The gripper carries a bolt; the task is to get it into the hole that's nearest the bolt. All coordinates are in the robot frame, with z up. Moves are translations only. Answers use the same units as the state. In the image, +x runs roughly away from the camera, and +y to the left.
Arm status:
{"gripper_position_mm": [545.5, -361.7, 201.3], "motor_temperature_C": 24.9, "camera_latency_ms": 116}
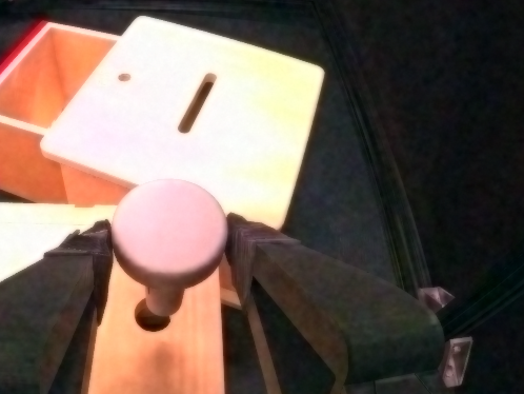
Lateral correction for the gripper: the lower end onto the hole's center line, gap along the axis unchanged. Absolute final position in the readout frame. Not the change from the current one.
[550.1, -358.6, 201.3]
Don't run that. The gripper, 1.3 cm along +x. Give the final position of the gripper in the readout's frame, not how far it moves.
[558.5, -361.7, 201.3]
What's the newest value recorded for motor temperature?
24.9 C
